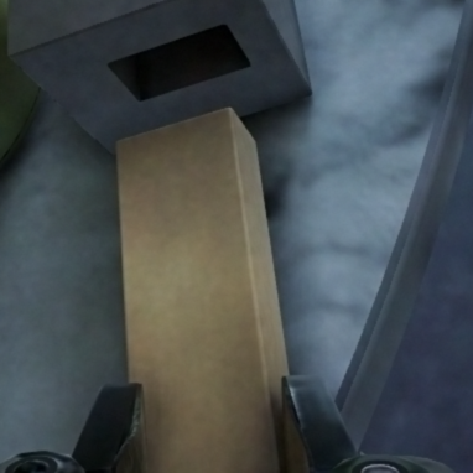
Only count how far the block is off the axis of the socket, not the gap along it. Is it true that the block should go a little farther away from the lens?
No
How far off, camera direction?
1.7 mm too far from the camera.
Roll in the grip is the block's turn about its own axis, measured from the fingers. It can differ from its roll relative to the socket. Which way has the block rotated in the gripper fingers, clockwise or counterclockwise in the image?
Counterclockwise
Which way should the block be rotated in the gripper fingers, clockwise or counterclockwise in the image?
Clockwise
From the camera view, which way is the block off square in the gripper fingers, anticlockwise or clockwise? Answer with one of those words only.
anticlockwise
